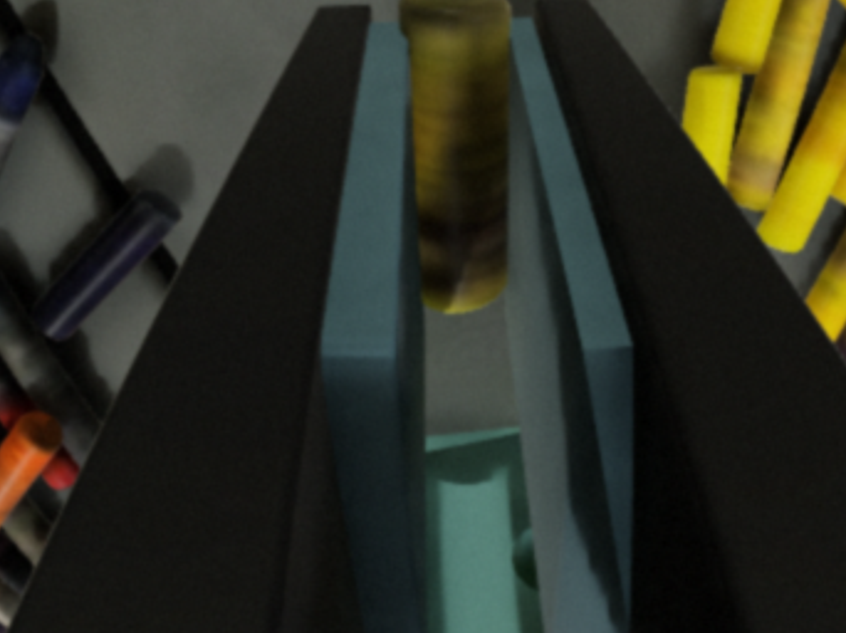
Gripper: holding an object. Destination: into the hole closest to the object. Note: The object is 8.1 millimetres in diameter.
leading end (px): (461, 294)
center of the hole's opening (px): (559, 556)
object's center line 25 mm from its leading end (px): (457, 21)
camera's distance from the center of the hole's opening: 9.6 cm
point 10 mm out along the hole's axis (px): (562, 497)
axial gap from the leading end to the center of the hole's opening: 29.2 mm
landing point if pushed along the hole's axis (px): (473, 503)
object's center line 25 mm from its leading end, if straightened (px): (445, 23)
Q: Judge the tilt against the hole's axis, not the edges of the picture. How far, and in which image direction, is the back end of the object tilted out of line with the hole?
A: 1.9° to the right
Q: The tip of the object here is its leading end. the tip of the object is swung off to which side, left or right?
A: left
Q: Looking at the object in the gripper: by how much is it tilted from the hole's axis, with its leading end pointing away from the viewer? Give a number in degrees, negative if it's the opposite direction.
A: -1.0
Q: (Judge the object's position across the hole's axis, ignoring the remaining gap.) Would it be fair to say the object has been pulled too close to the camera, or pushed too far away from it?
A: pushed
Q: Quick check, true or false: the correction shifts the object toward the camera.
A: True
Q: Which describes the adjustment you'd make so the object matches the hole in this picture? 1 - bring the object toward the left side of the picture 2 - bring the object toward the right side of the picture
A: 2
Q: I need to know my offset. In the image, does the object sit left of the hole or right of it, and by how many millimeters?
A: Left of it, 8.8 mm
